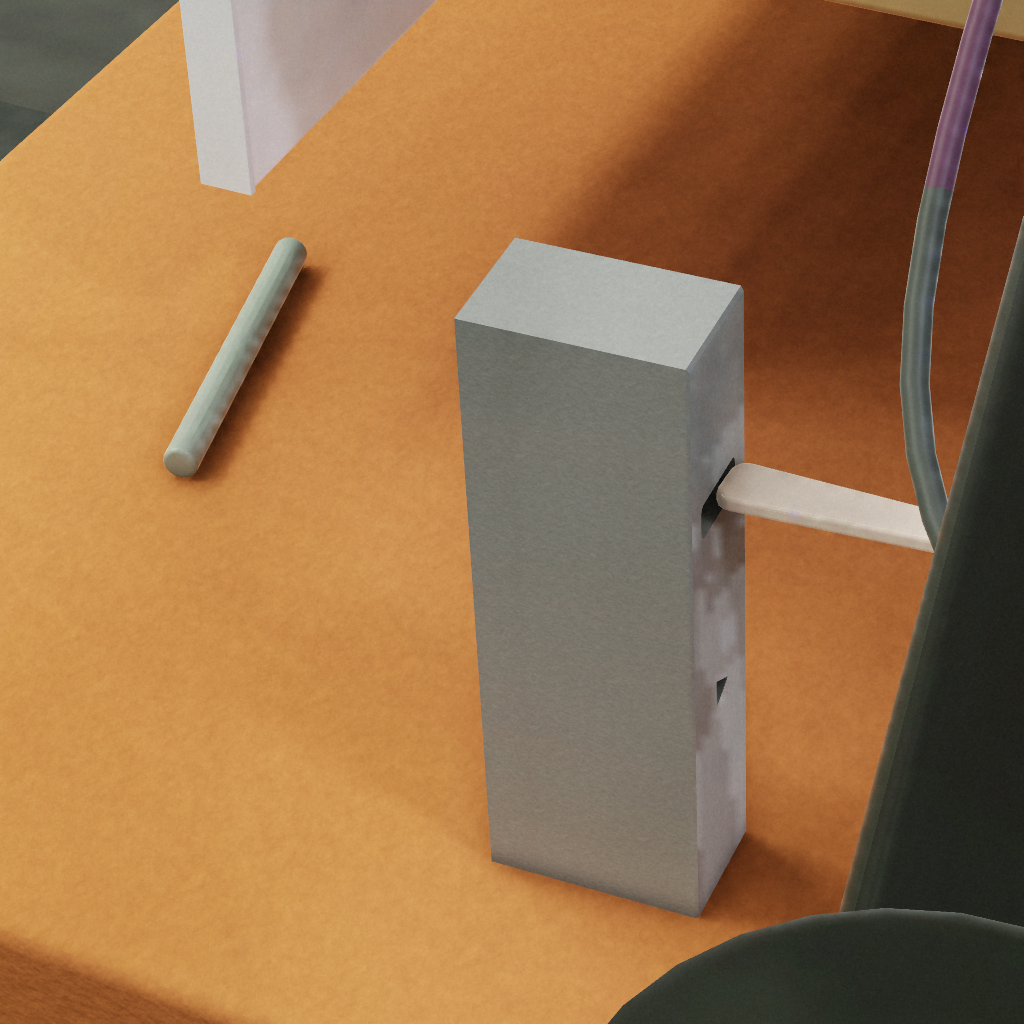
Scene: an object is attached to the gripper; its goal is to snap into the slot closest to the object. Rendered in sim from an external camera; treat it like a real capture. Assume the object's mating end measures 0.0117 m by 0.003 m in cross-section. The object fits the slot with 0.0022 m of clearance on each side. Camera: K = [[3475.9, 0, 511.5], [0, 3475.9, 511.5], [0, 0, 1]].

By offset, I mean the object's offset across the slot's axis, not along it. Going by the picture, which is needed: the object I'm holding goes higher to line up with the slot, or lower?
lower
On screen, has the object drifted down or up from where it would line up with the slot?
Up
